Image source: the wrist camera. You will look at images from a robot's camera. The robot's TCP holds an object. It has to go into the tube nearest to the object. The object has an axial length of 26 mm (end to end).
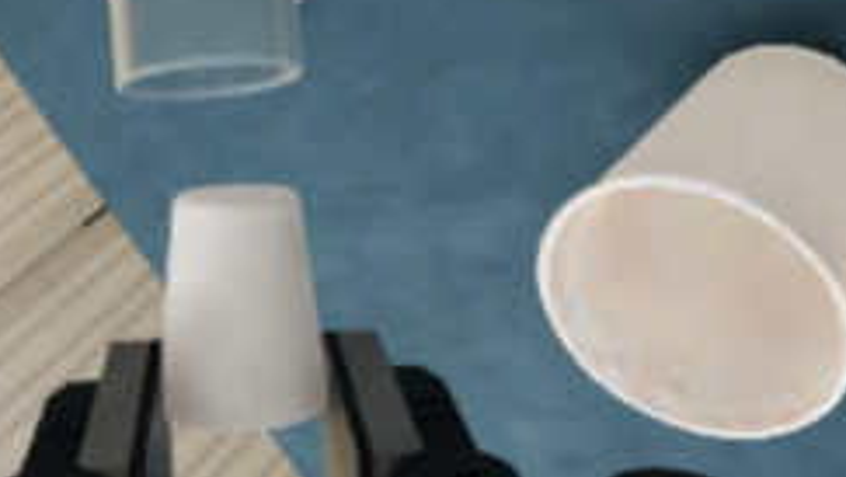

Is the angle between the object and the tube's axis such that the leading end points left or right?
Right
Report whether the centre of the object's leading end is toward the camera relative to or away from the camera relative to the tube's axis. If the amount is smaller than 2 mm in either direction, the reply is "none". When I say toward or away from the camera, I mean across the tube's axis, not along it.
Away
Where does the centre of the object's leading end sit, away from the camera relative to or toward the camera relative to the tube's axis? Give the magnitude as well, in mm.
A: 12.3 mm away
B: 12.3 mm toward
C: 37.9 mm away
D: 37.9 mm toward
A
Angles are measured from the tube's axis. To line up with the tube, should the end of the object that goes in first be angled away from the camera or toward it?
away
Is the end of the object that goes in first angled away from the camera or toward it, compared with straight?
toward
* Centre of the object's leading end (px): [236, 192]
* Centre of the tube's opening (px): [210, 83]
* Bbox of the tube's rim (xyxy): [127, 66, 293, 98]
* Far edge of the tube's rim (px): [212, 97]
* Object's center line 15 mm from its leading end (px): [240, 315]
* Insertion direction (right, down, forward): [-0.09, -0.98, 0.15]
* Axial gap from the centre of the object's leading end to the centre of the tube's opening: 11.4 mm
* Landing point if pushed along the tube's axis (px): [227, 99]
